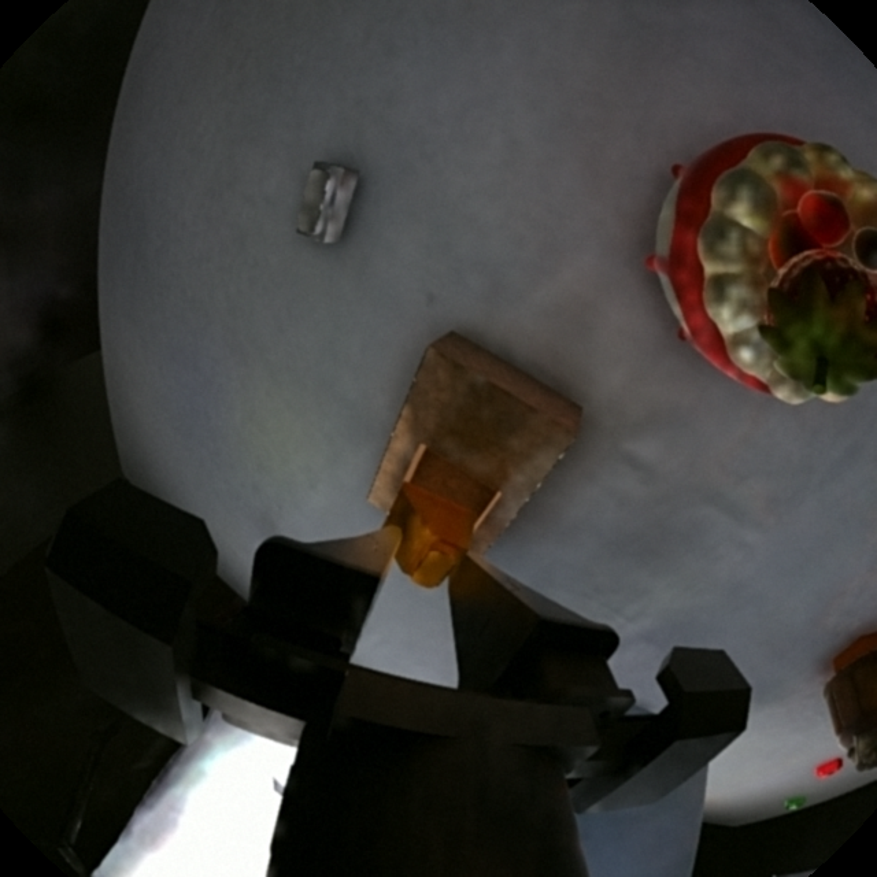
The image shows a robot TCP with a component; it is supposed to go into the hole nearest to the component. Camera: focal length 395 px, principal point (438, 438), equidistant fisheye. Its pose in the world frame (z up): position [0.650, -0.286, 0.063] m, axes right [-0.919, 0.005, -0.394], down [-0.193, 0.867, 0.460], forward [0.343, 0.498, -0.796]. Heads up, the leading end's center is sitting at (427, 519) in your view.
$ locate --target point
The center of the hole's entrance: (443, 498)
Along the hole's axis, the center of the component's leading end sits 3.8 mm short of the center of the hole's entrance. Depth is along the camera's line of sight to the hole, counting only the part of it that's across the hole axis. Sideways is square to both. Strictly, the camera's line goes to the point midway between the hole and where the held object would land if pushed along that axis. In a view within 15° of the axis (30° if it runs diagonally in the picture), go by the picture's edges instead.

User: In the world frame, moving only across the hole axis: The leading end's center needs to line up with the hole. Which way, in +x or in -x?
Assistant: -x

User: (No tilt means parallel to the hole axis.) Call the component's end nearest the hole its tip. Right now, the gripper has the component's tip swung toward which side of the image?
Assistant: Left

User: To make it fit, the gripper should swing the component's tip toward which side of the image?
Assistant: Right

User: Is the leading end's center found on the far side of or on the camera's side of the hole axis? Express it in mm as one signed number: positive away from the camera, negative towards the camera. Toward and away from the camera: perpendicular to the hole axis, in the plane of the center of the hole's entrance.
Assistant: +12
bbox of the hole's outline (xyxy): [393, 442, 502, 545]
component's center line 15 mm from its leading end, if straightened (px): (411, 542)
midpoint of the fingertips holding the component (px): (430, 545)

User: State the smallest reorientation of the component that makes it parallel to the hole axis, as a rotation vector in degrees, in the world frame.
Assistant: [6, 10, 0]

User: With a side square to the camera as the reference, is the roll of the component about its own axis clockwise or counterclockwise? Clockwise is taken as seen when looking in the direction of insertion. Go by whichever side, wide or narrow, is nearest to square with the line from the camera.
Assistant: clockwise
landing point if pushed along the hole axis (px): (431, 514)

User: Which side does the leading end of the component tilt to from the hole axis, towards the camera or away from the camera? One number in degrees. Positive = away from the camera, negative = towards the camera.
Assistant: -1
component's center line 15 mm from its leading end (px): (418, 546)

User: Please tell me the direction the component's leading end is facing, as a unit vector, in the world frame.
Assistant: [0.18, -0.10, -0.98]

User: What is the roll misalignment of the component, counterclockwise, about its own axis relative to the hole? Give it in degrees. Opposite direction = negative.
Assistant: -1

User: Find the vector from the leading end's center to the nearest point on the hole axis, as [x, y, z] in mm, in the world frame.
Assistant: [-5.7, -10.6, 0.0]
